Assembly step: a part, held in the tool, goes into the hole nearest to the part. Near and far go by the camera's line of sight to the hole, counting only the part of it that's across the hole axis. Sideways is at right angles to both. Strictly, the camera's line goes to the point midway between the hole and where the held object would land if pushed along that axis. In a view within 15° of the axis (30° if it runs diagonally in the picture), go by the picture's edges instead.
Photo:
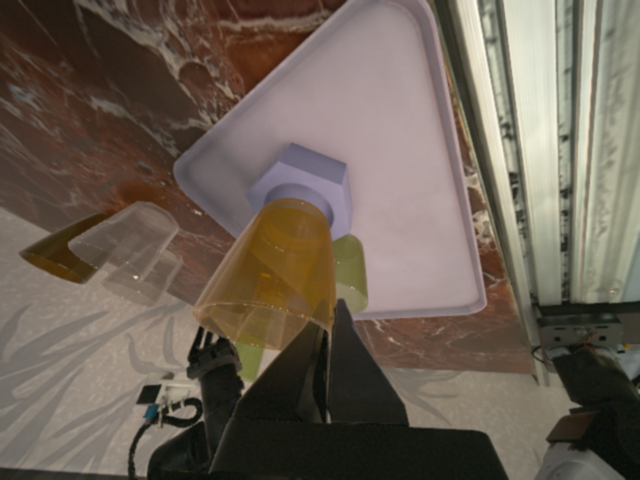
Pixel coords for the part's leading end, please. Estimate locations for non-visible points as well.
(294,224)
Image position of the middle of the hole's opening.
(298,214)
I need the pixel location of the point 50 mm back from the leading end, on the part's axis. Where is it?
(282,272)
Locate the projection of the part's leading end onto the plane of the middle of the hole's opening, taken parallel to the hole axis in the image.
(300,210)
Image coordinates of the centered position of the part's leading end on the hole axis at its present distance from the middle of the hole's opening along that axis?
(292,228)
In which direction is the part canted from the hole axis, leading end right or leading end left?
Left
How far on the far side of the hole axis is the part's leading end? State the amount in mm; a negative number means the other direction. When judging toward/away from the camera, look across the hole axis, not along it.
-6
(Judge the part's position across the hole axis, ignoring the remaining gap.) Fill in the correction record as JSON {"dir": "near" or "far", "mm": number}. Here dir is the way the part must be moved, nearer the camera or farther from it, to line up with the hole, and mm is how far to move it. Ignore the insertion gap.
{"dir": "far", "mm": 6}
